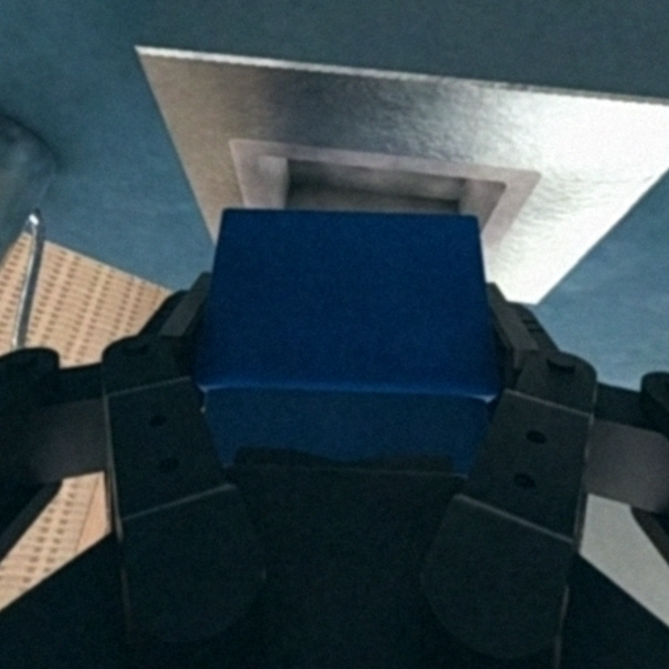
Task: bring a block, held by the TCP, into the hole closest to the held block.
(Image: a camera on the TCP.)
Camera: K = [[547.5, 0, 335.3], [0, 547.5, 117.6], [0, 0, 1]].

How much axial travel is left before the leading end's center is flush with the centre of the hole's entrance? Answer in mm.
11.7 mm

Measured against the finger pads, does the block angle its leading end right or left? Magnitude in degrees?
0.3° left

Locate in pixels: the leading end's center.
(347, 259)

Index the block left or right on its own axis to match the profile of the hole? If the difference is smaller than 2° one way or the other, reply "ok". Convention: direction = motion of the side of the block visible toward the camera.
ok

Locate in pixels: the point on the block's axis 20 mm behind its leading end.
(346, 330)

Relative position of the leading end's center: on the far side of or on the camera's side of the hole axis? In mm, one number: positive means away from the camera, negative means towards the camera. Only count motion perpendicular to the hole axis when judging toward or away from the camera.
1.0

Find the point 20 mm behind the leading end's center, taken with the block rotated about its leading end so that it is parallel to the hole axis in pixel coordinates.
(339, 330)

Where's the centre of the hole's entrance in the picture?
(372, 223)

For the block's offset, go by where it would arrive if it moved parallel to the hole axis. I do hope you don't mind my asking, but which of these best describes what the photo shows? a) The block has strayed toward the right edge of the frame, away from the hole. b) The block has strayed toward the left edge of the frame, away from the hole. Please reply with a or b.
b

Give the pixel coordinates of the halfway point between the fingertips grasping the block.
(346, 313)

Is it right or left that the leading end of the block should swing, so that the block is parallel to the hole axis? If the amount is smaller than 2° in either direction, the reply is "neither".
right

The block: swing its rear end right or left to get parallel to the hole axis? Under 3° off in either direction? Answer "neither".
left

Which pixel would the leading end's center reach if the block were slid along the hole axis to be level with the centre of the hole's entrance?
(351, 222)

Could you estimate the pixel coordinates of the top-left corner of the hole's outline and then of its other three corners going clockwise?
(257, 154), (509, 182), (458, 274), (275, 252)

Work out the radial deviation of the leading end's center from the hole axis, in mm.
6.3
